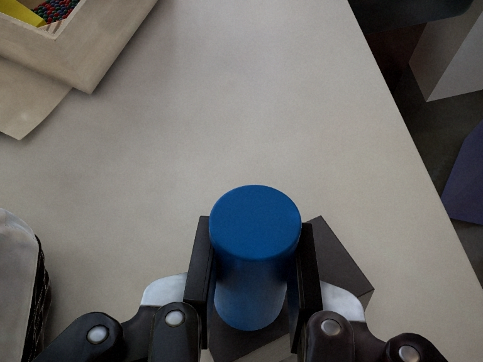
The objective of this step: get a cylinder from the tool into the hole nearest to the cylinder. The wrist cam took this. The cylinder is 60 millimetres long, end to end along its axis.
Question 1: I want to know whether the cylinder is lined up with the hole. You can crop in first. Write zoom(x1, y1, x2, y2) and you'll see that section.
zoom(130, 162, 330, 362)
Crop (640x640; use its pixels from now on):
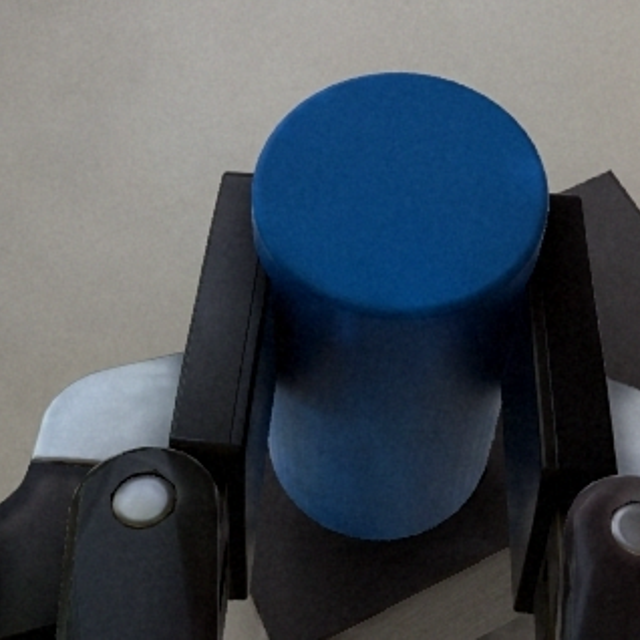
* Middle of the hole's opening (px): (384, 433)
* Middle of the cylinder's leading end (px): (379, 433)
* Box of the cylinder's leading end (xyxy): [268, 335, 489, 542]
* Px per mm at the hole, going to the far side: 6.8
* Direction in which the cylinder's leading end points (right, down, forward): [-0.02, 0.62, 0.78]
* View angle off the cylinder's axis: 23°
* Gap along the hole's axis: 9 mm
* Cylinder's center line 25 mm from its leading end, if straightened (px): (371, 346)
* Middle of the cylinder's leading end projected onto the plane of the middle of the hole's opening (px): (381, 460)
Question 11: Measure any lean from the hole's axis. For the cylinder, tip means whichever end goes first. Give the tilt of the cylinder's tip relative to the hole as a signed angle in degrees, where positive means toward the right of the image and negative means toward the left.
-4°
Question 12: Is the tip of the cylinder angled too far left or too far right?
Too far left
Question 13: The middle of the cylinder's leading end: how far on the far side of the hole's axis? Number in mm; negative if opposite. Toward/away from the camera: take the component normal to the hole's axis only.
-4
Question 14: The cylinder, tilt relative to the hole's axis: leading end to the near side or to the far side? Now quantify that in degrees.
0°
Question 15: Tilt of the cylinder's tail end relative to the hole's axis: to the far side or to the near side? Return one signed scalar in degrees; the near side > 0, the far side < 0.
0
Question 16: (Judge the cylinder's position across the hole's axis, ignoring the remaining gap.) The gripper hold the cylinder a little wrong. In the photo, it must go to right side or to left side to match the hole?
Right side
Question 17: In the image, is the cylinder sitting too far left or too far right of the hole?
Left
